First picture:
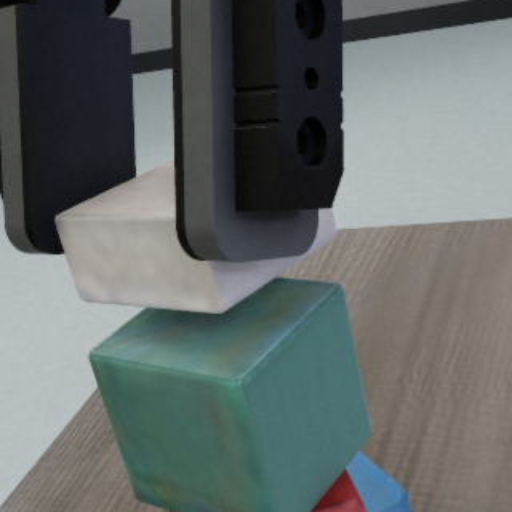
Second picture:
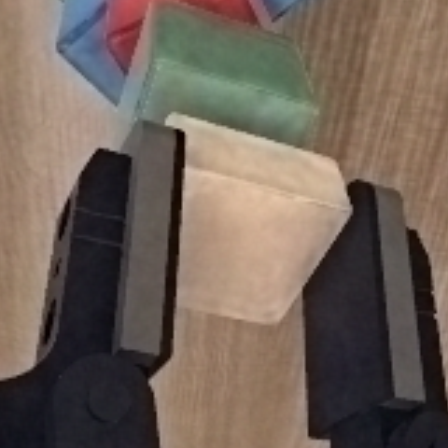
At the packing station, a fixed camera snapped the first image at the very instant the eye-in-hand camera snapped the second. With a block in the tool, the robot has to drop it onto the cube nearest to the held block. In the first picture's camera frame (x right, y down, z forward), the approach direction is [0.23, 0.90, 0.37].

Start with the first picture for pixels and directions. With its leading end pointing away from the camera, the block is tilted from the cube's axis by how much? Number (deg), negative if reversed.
-5
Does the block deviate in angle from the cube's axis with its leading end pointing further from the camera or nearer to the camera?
nearer
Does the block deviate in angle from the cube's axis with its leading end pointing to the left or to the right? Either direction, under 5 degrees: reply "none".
none
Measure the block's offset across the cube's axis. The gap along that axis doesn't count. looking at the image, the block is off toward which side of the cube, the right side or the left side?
the right side
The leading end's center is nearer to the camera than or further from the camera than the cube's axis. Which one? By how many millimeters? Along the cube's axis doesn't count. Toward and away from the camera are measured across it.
further, 5.6 mm
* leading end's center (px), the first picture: (208, 270)
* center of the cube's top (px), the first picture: (214, 315)
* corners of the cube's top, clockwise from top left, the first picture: (79, 352), (194, 265), (347, 279), (241, 381)
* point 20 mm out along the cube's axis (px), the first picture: (183, 195)
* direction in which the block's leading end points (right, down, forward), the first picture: [0.25, 0.93, 0.29]
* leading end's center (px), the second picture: (221, 197)
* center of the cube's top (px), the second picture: (211, 155)
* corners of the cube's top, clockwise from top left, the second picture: (152, 57), (324, 107), (262, 238), (105, 201)
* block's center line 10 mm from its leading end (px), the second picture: (228, 236)
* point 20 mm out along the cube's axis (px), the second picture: (218, 224)
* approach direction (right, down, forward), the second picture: [-0.08, -0.62, 0.78]
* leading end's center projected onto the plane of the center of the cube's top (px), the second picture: (219, 181)
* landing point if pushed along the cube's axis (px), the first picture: (216, 299)
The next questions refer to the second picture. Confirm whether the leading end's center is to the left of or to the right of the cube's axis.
right
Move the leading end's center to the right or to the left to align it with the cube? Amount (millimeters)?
left, 0.9 mm
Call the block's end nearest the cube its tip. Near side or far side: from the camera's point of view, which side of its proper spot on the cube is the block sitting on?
Far side
